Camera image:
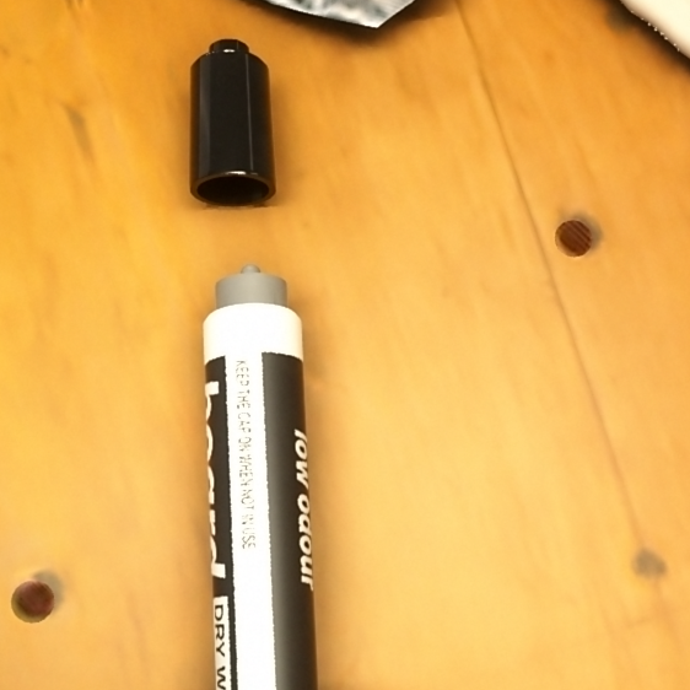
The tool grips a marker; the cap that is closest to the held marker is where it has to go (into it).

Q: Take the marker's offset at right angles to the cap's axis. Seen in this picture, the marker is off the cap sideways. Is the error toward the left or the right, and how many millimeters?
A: Toward the right, 2.8 mm
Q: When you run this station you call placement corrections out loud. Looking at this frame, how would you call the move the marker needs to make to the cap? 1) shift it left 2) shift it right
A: 1
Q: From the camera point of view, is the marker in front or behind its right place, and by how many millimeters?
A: In front, 7.4 mm
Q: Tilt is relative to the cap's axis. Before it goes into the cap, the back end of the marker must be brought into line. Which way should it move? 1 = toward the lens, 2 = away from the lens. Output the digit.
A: 2
